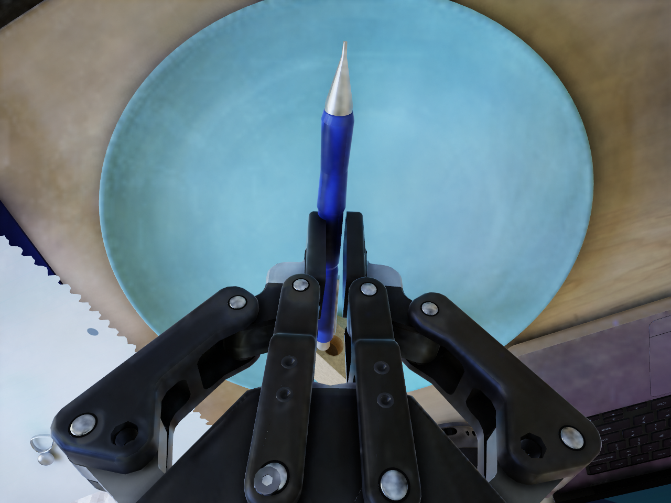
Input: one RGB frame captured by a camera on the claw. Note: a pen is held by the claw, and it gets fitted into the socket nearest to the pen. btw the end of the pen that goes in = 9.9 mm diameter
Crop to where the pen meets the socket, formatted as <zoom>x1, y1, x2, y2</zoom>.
<zoom>290, 300, 390, 400</zoom>
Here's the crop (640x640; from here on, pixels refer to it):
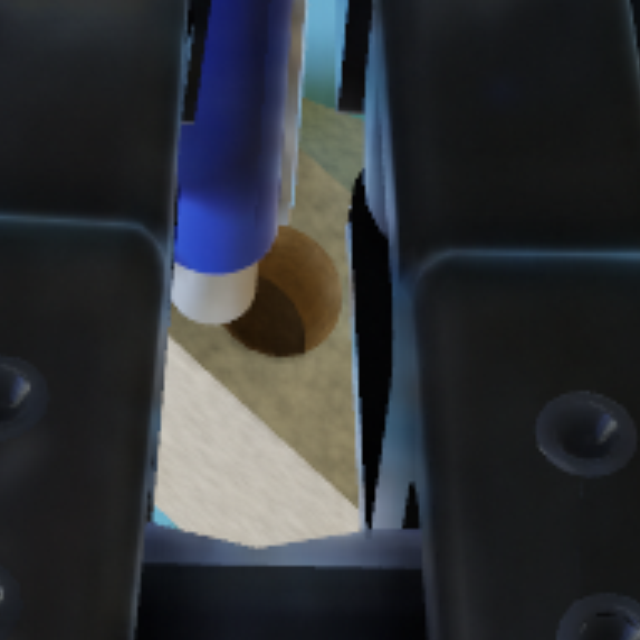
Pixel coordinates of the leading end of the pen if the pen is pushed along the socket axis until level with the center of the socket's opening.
[178, 341]
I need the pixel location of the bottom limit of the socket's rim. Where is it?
[276, 357]
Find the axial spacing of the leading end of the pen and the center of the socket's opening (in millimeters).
11.1 mm
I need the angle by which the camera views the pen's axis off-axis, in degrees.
36°
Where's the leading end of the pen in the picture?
[211, 294]
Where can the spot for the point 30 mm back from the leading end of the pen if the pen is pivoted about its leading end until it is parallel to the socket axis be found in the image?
[316, 147]
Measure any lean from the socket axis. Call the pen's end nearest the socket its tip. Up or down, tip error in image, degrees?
Down 16°
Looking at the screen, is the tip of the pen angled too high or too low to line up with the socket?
Too low
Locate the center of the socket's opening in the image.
[276, 289]
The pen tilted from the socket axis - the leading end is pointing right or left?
right
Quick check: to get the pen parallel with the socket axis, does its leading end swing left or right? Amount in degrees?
left, 12°
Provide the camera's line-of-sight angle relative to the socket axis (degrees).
26°
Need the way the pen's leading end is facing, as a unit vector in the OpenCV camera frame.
[-0.06, 0.75, 0.66]
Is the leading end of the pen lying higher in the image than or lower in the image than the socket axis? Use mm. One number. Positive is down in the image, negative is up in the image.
5.4
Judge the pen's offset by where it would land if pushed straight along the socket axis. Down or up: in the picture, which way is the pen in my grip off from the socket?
down
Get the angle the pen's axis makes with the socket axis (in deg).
20°
